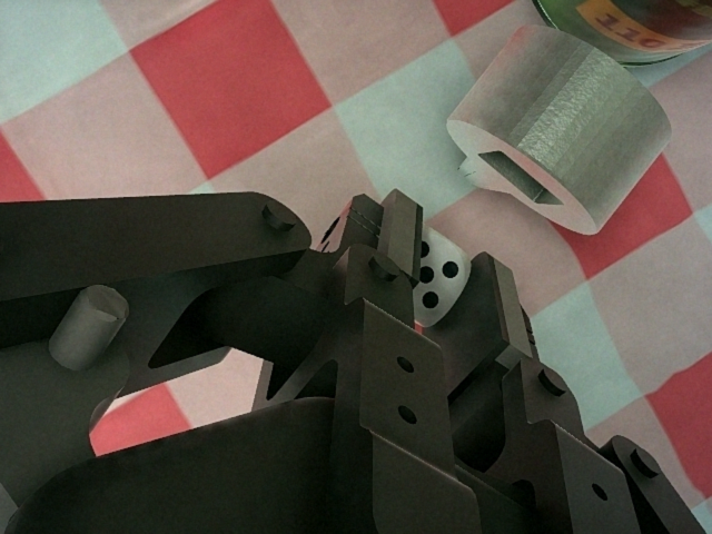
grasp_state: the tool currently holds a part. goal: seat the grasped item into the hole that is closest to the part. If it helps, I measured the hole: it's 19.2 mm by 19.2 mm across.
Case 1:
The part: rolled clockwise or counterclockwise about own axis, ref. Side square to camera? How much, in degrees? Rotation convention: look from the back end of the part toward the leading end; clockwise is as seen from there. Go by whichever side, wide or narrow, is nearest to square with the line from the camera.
14° clockwise

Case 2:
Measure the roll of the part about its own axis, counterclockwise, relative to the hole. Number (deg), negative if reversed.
-1

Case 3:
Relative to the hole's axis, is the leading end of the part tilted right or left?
Left

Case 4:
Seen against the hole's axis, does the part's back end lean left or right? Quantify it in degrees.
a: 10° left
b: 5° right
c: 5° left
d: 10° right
b

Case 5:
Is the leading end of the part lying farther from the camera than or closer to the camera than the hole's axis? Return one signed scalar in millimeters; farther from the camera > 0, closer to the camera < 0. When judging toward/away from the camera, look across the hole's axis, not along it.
-13.5

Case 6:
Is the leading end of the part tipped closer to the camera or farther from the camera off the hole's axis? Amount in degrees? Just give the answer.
3° farther

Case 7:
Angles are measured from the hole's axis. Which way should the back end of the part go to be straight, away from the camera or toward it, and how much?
Away from the camera, 3 degrees.

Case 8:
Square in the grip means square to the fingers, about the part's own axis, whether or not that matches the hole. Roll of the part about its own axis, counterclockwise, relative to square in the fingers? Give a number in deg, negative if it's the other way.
1
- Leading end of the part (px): (437, 238)
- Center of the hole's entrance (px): (519, 178)
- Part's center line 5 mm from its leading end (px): (424, 257)
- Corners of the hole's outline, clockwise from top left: (476, 153), (500, 150), (566, 205), (535, 203)
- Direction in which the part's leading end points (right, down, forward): [0.55, -0.83, 0.06]
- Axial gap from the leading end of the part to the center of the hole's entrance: 23.6 mm
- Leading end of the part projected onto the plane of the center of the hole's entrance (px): (505, 151)
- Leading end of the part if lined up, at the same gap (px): (456, 259)
